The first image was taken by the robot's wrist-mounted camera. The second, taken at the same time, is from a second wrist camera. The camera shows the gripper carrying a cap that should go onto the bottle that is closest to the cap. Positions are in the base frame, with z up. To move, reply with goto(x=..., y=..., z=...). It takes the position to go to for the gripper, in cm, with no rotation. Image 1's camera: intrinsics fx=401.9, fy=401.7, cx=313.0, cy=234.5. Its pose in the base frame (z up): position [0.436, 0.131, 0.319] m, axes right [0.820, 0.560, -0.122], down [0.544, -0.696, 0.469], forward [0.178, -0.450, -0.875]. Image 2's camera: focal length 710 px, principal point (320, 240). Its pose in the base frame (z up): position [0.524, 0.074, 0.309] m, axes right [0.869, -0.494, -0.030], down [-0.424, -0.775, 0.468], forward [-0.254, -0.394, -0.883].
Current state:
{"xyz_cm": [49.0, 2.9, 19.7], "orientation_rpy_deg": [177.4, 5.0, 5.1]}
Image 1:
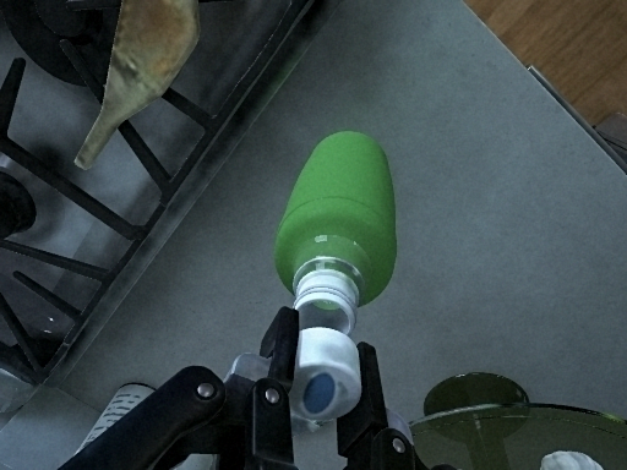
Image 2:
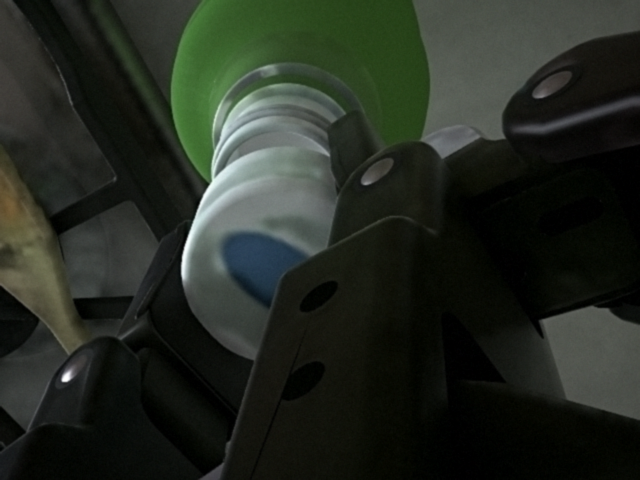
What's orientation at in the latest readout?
[177.4, 5.0, 5.1]
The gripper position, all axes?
[49.0, 2.9, 19.7]
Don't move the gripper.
goto(x=49.0, y=2.9, z=19.7)
